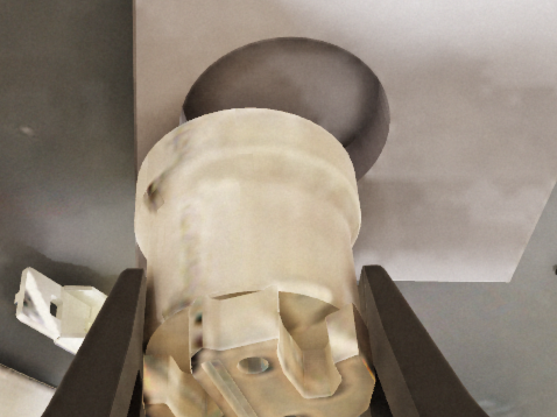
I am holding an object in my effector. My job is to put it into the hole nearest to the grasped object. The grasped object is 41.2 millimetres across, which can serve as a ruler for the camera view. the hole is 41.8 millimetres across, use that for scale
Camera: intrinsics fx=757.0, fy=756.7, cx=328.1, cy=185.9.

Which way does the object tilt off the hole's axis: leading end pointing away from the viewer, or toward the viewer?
Toward
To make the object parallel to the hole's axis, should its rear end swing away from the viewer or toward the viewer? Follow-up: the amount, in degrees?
4° toward
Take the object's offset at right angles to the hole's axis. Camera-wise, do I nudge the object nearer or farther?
nearer
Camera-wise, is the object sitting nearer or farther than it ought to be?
farther
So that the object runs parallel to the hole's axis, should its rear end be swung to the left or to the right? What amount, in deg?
1° right
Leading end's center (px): (248, 188)
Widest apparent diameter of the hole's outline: 212 px
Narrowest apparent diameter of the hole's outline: 170 px
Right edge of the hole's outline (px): (391, 121)
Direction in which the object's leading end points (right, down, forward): [-0.11, -0.72, 0.69]
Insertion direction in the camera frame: [-0.12, -0.66, 0.74]
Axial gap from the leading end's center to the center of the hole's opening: 11 mm
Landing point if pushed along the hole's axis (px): (245, 152)
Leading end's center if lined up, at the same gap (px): (291, 166)
